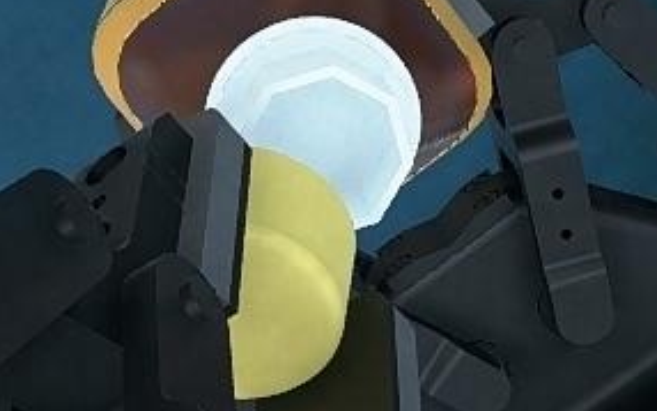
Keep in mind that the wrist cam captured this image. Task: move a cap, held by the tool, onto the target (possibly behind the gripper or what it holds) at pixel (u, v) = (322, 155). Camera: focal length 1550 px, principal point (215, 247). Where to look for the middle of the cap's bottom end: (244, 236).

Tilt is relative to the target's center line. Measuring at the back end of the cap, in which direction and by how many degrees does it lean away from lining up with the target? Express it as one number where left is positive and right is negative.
+14°

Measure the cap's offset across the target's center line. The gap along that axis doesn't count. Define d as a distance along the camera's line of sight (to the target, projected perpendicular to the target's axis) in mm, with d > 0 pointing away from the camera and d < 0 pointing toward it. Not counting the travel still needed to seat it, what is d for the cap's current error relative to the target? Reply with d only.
6.9

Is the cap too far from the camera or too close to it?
Too far from the camera, by 6.9 mm.

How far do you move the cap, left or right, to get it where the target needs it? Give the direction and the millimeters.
13.2 mm right

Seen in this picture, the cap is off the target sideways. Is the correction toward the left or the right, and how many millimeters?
Toward the right, 13.2 mm

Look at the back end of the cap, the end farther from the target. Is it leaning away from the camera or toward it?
Away

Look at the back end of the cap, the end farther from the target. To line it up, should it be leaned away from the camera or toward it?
Toward it
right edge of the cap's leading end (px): (354, 227)
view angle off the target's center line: 16°
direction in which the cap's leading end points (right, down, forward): [0.15, -0.62, 0.77]
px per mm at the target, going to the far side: 6.8
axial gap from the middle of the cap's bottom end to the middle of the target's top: 6.4 mm
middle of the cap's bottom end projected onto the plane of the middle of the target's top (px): (242, 222)
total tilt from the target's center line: 22°
